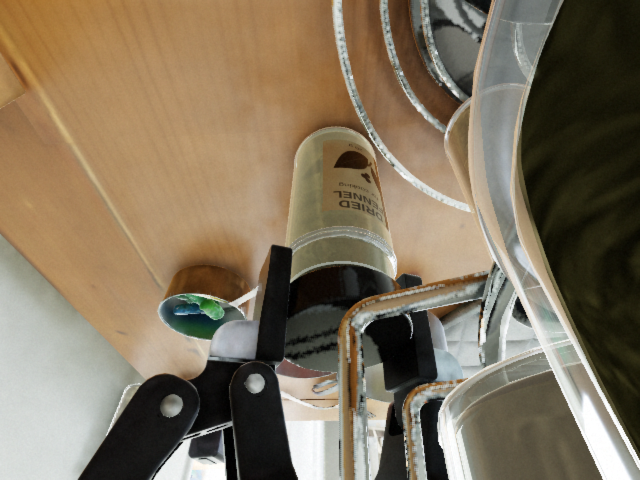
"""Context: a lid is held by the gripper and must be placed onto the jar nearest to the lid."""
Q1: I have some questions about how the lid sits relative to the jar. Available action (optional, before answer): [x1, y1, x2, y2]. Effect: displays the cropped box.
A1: [240, 180, 460, 400]
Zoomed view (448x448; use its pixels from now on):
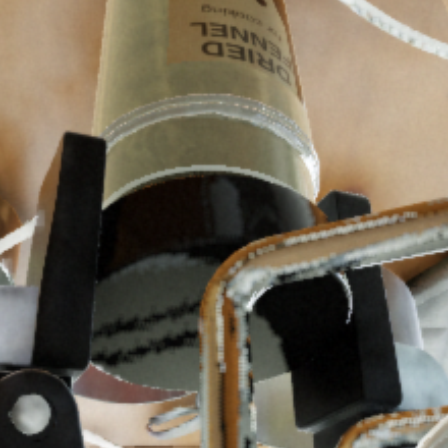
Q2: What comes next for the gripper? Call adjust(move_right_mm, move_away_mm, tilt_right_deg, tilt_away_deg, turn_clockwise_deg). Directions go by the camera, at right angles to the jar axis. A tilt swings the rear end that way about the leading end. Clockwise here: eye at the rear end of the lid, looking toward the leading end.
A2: adjust(0.3, -0.3, -4, 1, 0)
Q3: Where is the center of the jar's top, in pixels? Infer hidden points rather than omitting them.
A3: (204, 241)
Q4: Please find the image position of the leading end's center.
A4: (203, 262)
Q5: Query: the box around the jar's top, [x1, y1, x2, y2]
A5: [88, 164, 320, 302]
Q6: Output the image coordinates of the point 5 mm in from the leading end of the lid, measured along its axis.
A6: (206, 287)
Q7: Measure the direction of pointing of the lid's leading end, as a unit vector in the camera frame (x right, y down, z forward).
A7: [-0.05, -0.69, 0.73]
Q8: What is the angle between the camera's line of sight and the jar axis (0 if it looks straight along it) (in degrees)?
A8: 55°
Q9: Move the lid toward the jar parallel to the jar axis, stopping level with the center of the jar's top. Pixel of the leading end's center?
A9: (202, 242)
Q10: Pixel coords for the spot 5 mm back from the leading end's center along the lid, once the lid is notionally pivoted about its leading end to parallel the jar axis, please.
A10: (204, 288)
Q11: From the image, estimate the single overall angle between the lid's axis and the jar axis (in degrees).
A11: 4°
